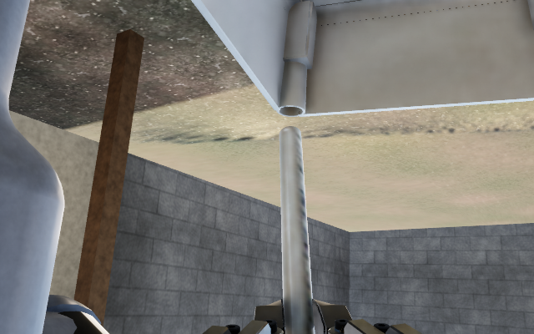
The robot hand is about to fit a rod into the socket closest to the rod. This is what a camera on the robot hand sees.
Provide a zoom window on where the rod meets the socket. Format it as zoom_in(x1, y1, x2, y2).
zoom_in(230, 80, 380, 230)
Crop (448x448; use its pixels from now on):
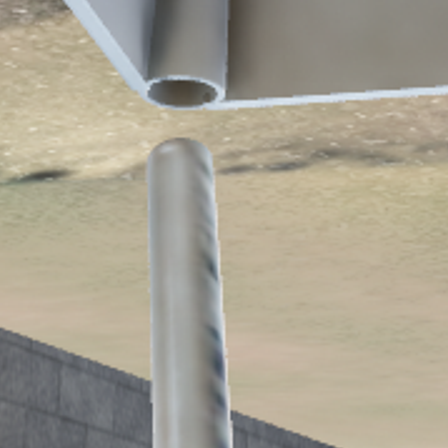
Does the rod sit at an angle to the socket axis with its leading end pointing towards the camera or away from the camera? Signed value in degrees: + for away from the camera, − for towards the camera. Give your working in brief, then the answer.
If it were straight, the rod would be seen about 70° from end-on
It's seen about 43° from end-on
Its tail end leans 70 - 43 = 27° towards the camera, so its leading end points away from the camera
Final answer: 27
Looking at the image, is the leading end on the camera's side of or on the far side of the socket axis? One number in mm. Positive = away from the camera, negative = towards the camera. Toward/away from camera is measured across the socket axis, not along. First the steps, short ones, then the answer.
Leading end at (179, 161), socket at (181, 93)
Gap along the axis ≈ 10.2 mm
Pushed straight in, it lands at (181, 117)
Its miss has a component of 23.9 px away from the camera
Scale that way ≈ 1.78 px/mm
Offset = 23.9 / 1.78 = 13.4 mm
Final answer: 13.4
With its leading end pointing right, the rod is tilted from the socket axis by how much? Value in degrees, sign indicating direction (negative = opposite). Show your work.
Leading end at (179, 161)
50 mm back along its center line: (187, 339)
If it were straight, that would be at (169, 387)
The difference has a component of 15.3 px right
At about 4.99 px/mm, that's 15.3 / 4.99 = 3.1 mm
Its tail end leans asin(3.1 / 50) = 4° that way, so its leading end points left
Final answer: -4
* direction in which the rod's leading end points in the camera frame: [0.00, -0.74, 0.68]
